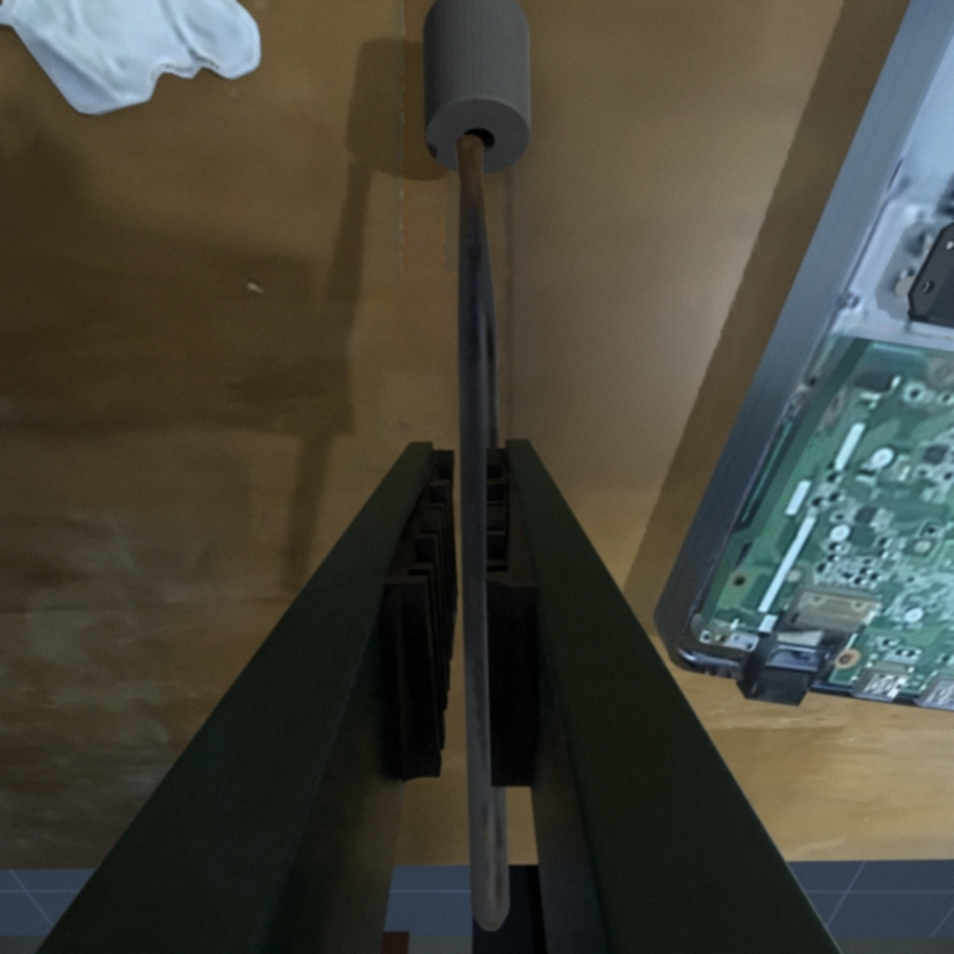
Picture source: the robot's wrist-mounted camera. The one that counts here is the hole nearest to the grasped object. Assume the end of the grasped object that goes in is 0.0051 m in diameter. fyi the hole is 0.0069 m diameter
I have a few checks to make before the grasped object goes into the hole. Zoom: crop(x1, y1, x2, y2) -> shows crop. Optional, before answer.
crop(330, 40, 640, 350)
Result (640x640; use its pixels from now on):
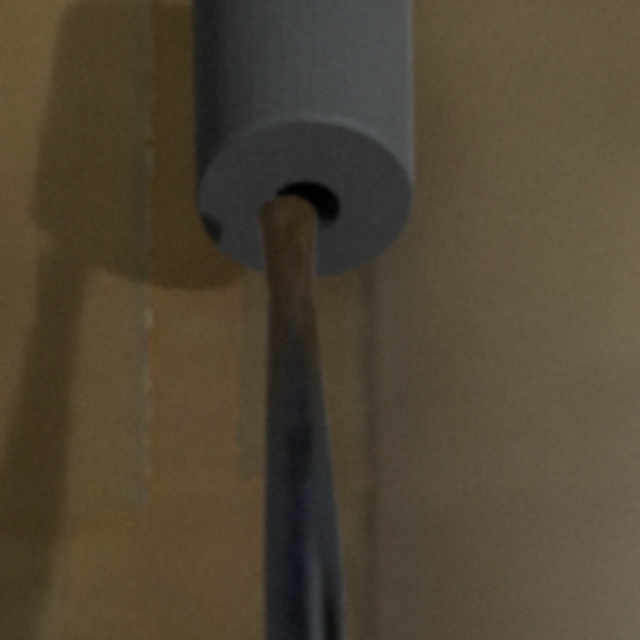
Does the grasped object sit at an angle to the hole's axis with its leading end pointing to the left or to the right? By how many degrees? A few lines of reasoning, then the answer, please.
Leading end at (286, 217)
30 mm back along its center line: (296, 562)
If it were straight, that would be at (292, 561)
The difference has a component of 3.6 px to the right
At about 11.36 px/mm, that's 3.6 / 11.36 = 0.3 mm
Its rear end leans asin(0.3 / 30) = 1° that way, so its leading end points to the left
So: left, 1°
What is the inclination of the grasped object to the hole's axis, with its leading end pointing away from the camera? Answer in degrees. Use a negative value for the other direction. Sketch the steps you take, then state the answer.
If it were straight, the grasped object would be seen about 54° from end-on
It's seen about 55° from end-on
Its rear end leans 55 - 54 = 1° further from the camera, so its leading end points nearer to the camera
So: -1
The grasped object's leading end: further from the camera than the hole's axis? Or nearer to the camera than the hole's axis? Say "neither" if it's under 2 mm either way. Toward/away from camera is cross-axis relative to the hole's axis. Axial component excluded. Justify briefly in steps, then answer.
Leading end at (286, 217), hole at (304, 208)
Gap along the axis ≈ 6.4 mm
Pushed straight in, it lands at (285, 143)
Its miss has a component of 65.5 px nearer to the camera
Scale that way ≈ 8.34 px/mm
Offset = 65.5 / 8.34 = 7.9 mm
So: nearer
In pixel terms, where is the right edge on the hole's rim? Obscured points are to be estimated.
(341, 208)
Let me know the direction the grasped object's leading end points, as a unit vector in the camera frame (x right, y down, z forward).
[-0.03, -1.00, -0.02]
